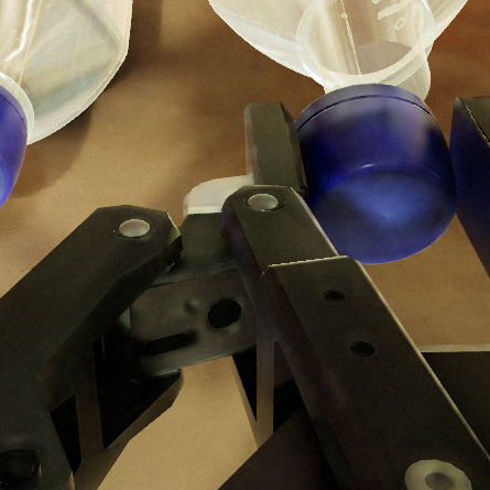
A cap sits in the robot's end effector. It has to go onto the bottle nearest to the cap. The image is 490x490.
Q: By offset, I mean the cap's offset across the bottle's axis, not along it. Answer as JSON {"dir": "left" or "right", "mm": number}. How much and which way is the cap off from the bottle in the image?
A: {"dir": "left", "mm": 6.0}
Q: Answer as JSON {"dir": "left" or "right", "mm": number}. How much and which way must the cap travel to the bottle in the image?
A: {"dir": "right", "mm": 6.0}
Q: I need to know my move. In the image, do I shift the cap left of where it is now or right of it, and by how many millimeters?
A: Right of it, 6.0 mm
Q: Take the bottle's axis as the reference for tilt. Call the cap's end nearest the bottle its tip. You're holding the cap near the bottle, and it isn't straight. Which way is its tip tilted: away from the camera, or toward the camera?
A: toward
